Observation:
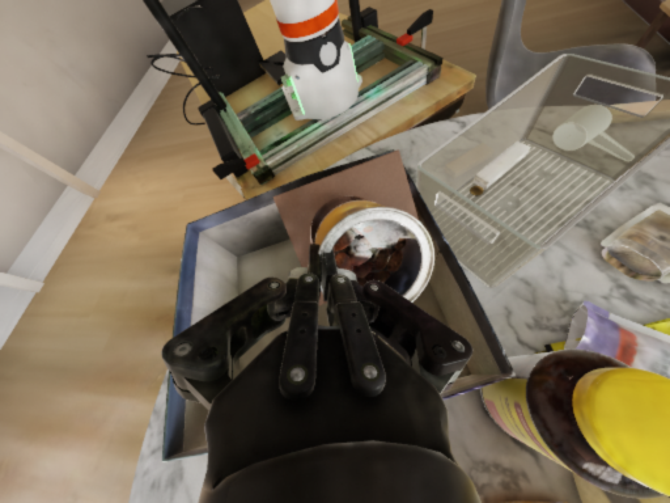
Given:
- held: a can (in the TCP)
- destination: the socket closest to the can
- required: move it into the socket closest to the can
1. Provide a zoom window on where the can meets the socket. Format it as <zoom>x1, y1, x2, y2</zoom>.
<zoom>270, 150, 420, 300</zoom>
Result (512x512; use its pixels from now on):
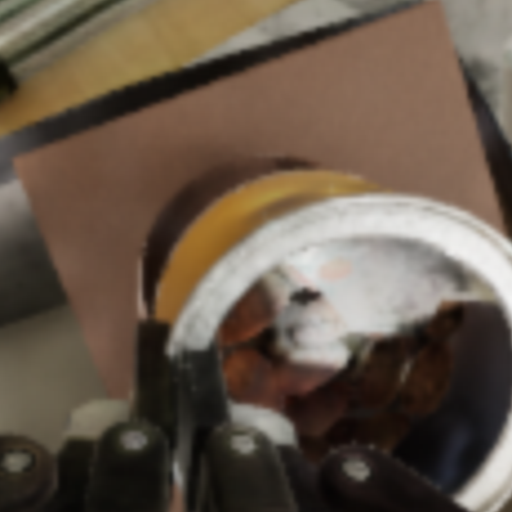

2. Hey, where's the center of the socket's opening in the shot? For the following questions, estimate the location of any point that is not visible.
[271, 290]

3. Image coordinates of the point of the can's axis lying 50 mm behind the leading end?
[356, 385]

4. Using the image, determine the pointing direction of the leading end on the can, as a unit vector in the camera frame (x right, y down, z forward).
[-0.14, -0.31, 0.94]

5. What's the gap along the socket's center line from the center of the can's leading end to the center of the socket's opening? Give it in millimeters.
Can't tell exactly from nearly end-on: about 28 to 55 mm. A side view would settle it.

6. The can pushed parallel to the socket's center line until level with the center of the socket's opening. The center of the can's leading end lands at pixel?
[286, 302]

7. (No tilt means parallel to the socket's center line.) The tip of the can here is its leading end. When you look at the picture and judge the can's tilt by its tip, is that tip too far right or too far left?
The tip is too far left.

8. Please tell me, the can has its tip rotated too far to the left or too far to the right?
Too far to the left.

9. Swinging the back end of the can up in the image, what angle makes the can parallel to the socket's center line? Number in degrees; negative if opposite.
6
